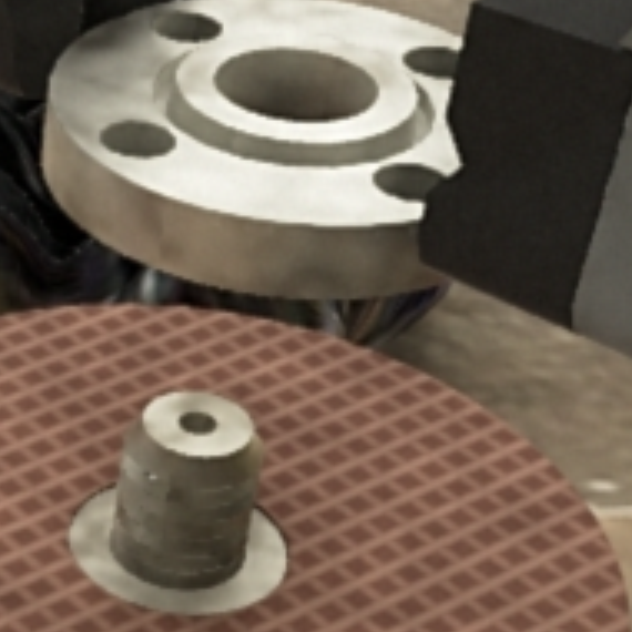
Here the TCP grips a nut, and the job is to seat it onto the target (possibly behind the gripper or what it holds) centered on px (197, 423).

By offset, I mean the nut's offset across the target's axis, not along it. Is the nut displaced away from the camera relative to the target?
No
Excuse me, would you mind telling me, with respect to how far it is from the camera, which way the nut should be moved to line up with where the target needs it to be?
Farther from the camera
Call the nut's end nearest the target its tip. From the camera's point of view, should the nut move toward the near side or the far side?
Toward the far side.
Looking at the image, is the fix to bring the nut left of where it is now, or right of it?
The fix is to bring it left.
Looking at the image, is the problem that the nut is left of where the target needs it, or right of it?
It's right of it.
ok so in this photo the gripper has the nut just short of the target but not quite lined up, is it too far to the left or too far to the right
too far to the right
